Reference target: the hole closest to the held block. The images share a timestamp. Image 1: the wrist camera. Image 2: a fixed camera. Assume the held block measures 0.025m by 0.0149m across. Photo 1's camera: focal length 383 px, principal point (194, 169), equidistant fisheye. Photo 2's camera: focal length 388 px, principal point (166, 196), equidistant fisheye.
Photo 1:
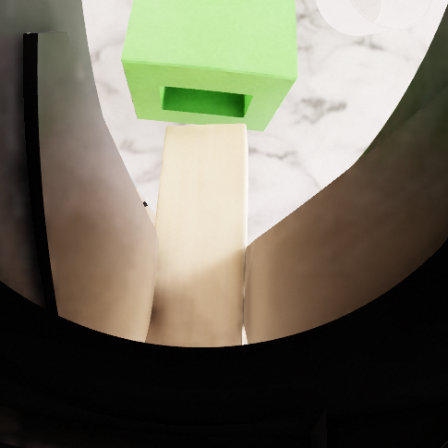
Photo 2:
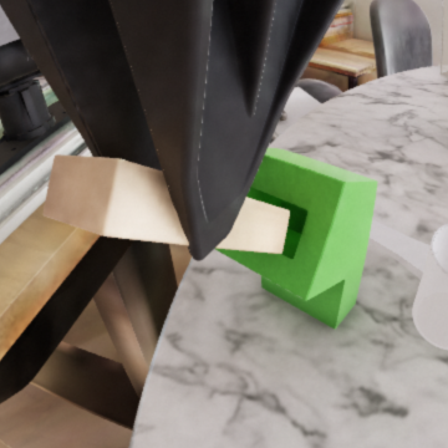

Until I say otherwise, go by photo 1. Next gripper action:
Swing the held block's rear end 13° away from the camera, pivoting on its leading end. Twist it 13° clockwise, as seen from its rear end. Shift the held block 2 mm left. Then push it straight in.
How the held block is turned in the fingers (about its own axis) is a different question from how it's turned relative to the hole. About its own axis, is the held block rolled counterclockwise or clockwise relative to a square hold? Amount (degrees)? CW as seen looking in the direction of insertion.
12° counterclockwise
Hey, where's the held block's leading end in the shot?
(208, 136)
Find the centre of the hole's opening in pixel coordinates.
(204, 102)
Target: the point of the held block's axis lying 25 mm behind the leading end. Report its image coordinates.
(204, 208)
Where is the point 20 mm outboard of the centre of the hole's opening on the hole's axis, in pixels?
(199, 160)
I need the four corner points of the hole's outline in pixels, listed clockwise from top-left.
(159, 85), (253, 95), (243, 117), (161, 109)
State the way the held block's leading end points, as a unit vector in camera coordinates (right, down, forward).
[0.06, -0.89, 0.45]
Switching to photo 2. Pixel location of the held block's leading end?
(255, 226)
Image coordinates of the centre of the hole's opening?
(268, 221)
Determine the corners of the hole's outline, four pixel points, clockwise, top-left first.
(245, 184), (308, 210), (293, 260), (233, 229)
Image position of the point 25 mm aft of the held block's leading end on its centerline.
(214, 218)
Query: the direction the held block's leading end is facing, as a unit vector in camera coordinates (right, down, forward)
[0.67, 0.16, 0.72]
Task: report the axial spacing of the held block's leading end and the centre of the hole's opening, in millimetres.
12
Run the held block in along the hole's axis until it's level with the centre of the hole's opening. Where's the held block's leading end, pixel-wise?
(273, 223)
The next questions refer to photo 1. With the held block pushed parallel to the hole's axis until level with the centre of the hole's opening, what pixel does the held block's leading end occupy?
(211, 103)
